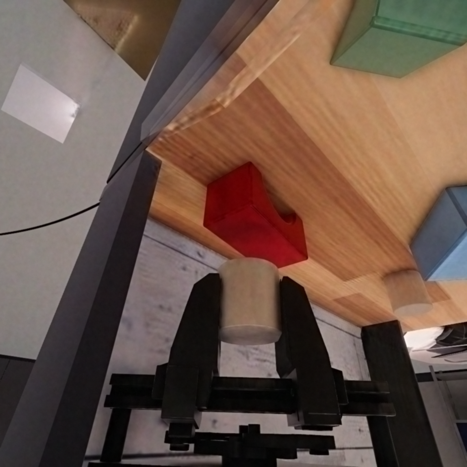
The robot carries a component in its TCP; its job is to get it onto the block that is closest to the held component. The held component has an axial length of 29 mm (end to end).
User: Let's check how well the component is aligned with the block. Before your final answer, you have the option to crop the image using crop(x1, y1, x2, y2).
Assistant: crop(100, 170, 360, 430)
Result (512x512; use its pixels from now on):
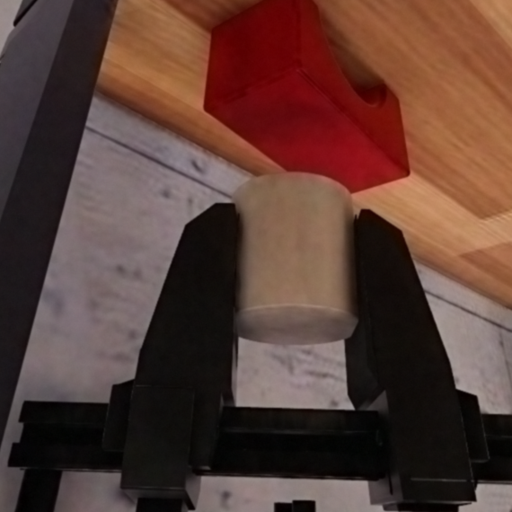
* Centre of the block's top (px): (314, 147)
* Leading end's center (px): (291, 201)
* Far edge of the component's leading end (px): (293, 227)
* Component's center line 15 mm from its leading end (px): (292, 262)
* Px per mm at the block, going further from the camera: 2.0
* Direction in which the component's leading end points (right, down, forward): [0.02, -0.81, 0.58]
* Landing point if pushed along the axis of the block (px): (291, 128)
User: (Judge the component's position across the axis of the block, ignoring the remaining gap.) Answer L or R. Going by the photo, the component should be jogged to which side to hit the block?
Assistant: R
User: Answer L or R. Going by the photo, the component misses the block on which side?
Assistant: L
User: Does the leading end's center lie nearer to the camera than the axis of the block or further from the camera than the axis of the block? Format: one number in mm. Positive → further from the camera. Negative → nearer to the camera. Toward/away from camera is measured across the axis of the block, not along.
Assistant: -9.2
